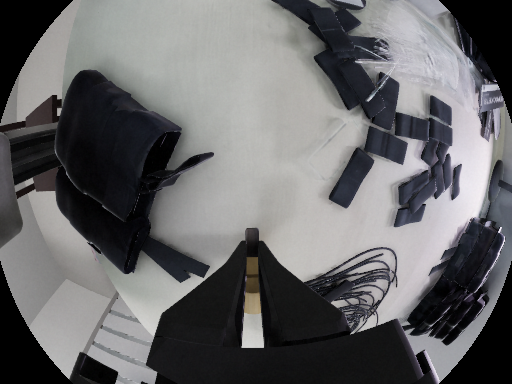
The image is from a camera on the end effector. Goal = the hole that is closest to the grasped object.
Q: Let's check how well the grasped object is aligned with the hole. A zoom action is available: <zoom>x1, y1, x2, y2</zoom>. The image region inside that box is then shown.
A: <zoom>210, 200, 310, 300</zoom>
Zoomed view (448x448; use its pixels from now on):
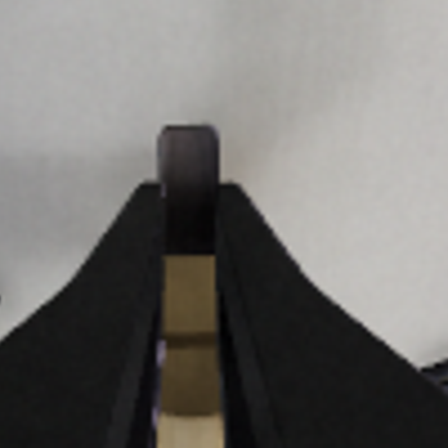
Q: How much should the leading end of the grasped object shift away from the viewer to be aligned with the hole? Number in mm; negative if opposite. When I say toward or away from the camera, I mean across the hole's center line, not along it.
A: +3.0
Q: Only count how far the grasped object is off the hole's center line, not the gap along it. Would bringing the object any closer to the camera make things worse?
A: Yes
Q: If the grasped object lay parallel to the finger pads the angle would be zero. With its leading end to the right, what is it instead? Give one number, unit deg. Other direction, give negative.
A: +1
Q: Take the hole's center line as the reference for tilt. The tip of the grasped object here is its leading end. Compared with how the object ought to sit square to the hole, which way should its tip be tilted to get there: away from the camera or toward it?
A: Away from the camera
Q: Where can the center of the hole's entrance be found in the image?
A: (192, 340)
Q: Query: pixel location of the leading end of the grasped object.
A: (189, 254)
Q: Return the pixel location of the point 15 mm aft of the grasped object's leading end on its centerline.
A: (187, 160)
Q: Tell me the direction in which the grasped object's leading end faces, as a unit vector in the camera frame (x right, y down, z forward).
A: [0.01, 0.99, 0.14]
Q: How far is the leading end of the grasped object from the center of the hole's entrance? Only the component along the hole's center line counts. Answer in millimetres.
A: 22.0 mm
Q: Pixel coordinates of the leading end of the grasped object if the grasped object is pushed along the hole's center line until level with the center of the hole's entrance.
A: (192, 353)
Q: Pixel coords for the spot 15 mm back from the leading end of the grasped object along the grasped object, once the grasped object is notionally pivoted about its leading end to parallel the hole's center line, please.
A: (187, 171)
